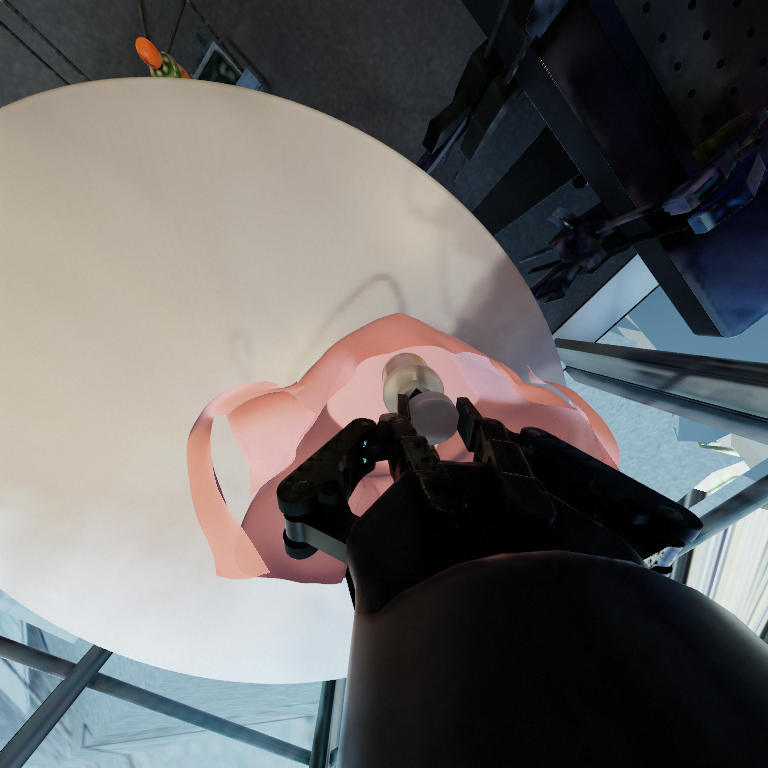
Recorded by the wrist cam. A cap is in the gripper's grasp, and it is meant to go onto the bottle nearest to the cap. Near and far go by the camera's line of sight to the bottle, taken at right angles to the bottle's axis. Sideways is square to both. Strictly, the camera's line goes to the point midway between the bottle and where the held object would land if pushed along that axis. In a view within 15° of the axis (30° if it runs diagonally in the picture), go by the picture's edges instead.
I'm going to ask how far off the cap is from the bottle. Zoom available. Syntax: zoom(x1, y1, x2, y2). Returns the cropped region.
zoom(380, 340, 490, 450)
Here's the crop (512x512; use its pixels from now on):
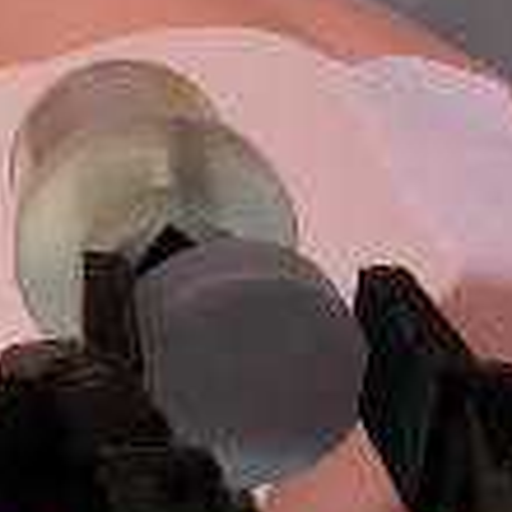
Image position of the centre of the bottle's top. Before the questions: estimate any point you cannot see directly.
(178, 305)
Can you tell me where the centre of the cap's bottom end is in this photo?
(228, 346)
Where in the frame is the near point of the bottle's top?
(142, 228)
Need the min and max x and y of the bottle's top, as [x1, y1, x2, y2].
[89, 220, 268, 386]
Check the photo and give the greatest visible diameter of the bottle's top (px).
182
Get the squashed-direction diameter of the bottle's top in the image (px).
165
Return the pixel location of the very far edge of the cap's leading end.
(268, 433)
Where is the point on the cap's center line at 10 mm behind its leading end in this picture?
(242, 381)
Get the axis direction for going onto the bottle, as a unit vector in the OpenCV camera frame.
[-0.02, -0.30, 0.95]
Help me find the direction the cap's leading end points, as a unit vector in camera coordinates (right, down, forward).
[-0.03, -0.42, 0.91]
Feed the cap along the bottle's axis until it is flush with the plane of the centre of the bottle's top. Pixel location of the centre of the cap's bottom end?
(216, 322)
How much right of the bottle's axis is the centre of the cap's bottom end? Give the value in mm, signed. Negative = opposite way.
+4.6
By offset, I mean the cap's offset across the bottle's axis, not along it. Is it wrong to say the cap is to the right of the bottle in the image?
No
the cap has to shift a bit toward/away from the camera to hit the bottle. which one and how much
toward, 5.8 mm
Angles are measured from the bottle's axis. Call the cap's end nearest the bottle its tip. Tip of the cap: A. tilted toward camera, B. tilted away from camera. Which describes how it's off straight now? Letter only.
A
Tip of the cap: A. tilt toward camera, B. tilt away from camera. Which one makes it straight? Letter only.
B
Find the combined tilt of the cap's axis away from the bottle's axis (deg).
8
